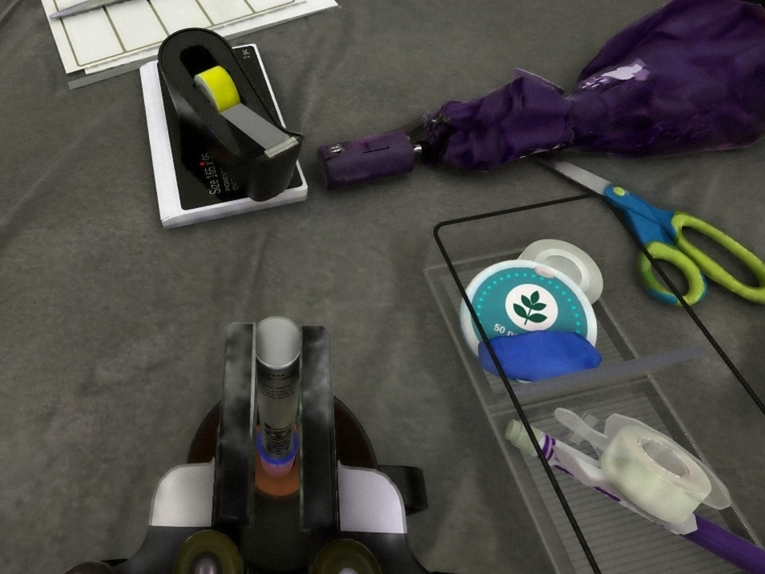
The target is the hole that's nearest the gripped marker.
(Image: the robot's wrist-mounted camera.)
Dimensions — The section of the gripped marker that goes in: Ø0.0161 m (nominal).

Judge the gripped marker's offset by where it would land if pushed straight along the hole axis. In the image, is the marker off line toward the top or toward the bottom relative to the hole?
Toward the bottom

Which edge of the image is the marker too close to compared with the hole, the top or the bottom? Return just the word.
bottom

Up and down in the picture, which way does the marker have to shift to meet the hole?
Up
